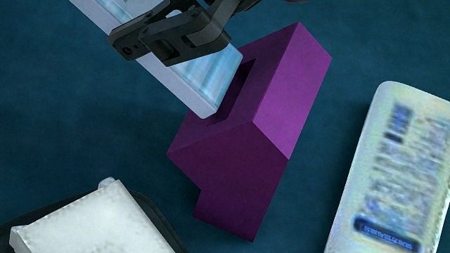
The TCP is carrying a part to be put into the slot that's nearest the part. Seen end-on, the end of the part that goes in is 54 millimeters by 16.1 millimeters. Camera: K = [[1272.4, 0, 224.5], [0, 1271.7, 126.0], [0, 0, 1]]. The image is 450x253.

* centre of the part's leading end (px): (224, 87)
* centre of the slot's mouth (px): (231, 92)
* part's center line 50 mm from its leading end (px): (169, 37)
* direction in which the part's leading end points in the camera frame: [0.69, 0.63, 0.34]
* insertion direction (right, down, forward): [0.64, 0.66, 0.39]
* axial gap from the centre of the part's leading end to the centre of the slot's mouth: 5.1 mm
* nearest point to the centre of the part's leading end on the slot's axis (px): (226, 86)
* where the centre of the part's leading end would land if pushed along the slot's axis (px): (229, 93)
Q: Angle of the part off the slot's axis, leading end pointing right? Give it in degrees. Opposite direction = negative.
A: 3
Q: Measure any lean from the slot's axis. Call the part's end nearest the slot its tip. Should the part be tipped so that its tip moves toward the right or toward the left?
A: Its tip should move toward the left.
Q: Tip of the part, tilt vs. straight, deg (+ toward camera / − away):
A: 3°
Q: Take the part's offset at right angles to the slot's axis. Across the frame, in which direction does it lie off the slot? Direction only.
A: left
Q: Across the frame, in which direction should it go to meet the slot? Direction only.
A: right
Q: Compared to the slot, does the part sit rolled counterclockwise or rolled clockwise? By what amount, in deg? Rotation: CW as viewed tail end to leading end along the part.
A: 0°
